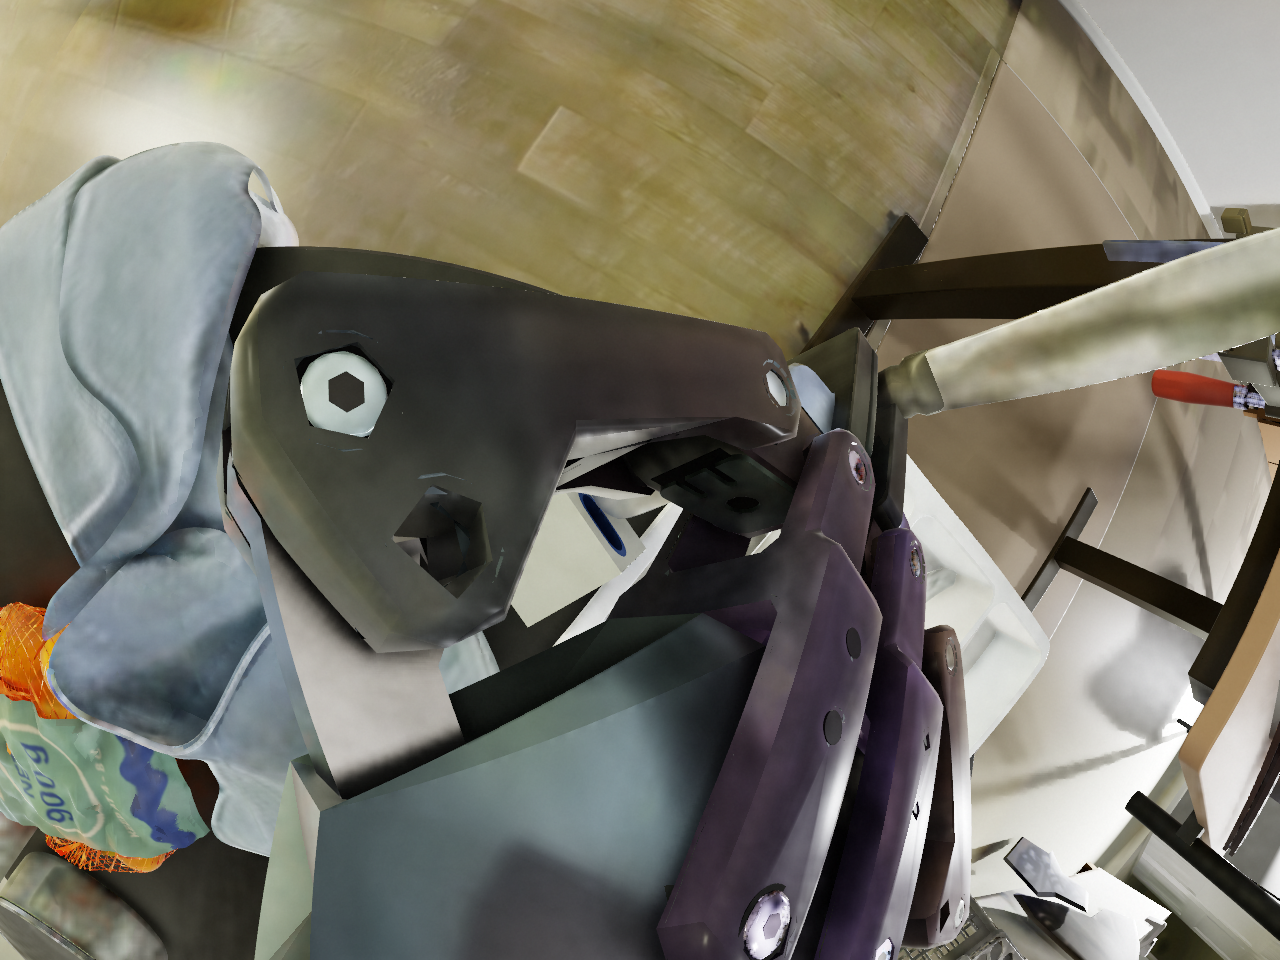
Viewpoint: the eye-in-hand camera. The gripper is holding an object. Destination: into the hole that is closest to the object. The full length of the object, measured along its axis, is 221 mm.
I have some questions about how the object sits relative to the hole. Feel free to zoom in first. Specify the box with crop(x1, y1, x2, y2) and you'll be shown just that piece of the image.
crop(480, 420, 660, 600)
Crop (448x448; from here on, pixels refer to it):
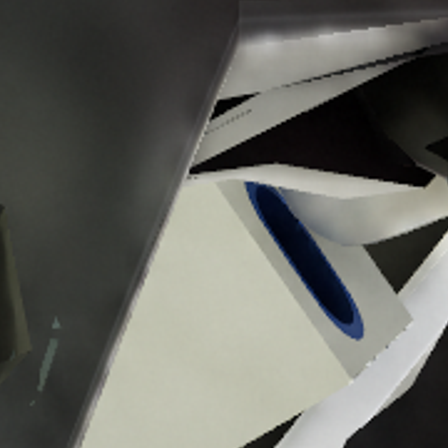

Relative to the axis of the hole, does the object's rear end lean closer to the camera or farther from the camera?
closer

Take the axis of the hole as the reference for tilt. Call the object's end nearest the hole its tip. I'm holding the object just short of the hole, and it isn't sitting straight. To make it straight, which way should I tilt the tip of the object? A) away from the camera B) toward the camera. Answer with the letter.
B

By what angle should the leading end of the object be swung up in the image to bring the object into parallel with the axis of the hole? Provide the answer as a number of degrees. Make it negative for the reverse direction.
-11

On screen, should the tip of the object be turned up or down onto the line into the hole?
down

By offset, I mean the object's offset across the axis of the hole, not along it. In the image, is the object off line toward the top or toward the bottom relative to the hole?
Toward the top
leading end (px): (283, 186)
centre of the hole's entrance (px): (304, 255)
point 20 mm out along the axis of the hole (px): (412, 182)
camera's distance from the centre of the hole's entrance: 18.8 cm
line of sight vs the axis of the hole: 56°
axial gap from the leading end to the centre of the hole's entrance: 2.5 mm
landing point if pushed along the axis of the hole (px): (271, 195)
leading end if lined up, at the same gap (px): (317, 246)
